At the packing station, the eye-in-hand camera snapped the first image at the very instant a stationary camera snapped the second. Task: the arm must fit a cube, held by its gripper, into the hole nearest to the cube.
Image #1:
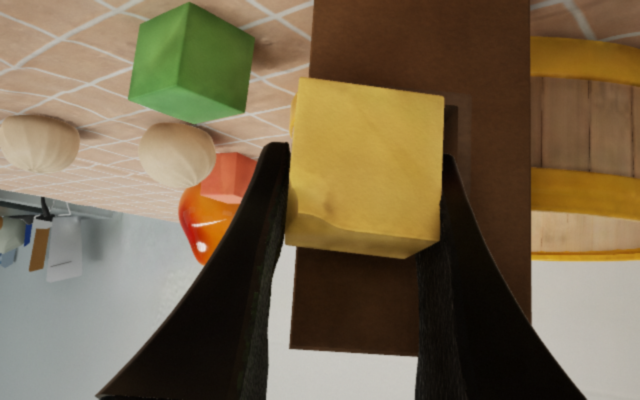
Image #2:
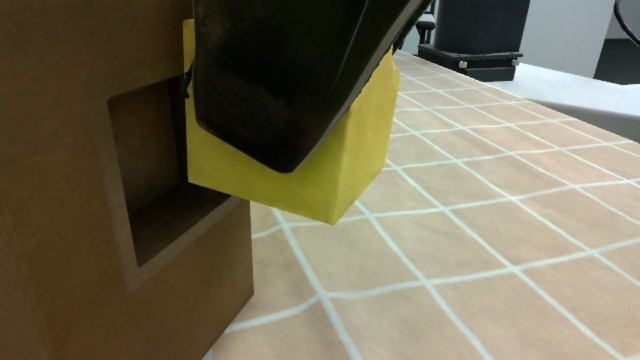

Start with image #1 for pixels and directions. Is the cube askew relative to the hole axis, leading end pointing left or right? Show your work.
Leading end at (349, 193)
30 mm back along its center line: (367, 161)
If it were straight, that would be at (362, 169)
The difference has a component of 5.2 px right
At about 4.31 px/mm, that's 5.2 / 4.31 = 1.2 mm
Its back end leans asin(1.2 / 30) = 2° that way, so its leading end points left
=> Left
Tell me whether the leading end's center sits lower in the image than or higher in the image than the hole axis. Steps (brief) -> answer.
Leading end at (349, 193), hole at (396, 158)
Gap along the axis ≈ 4.6 mm
Pushed straight in, it lands at (347, 195)
Its miss has a component of 37.8 px toward the bottom of the picture
Scale that way ≈ 3.29 px/mm
Offset = 37.8 / 3.29 = 11.5 mm
=> Lower
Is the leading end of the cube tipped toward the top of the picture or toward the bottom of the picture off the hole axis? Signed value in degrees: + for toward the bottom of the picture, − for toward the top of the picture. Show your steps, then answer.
Leading end at (349, 193)
30 mm back along its center line: (367, 161)
If it were straight, that would be at (362, 169)
The difference has a component of 8.0 px toward the top of the picture
At about 4.22 px/mm, that's 8.0 / 4.22 = 1.9 mm
Its back end leans asin(1.9 / 30) = 4° that way, so its leading end points toward the bottom of the picture
=> 4
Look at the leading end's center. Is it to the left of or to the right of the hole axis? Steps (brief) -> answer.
Leading end at (349, 193), hole at (396, 158)
Gap along the axis ≈ 4.6 mm
Pushed straight in, it lands at (347, 195)
Its miss has a component of 49.6 px left
Scale that way ≈ 3.35 px/mm
Offset = 49.6 / 3.35 = 14.8 mm
=> Left
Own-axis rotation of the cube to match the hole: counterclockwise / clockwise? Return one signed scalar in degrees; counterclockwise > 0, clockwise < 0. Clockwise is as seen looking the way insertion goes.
1
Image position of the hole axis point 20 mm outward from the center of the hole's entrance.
(411, 139)
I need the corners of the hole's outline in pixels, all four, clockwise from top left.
(339, 94), (458, 103), (456, 224), (332, 215)
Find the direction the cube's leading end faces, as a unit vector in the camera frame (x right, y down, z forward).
[-0.08, 0.23, 0.97]
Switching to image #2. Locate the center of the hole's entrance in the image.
(183, 158)
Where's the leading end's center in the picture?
(231, 91)
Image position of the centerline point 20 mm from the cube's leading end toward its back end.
(308, 109)
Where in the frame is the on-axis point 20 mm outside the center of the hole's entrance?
(262, 175)
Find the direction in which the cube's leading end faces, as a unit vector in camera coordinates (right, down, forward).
[-0.91, -0.27, 0.32]
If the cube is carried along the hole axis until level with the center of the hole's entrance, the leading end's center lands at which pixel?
(214, 88)
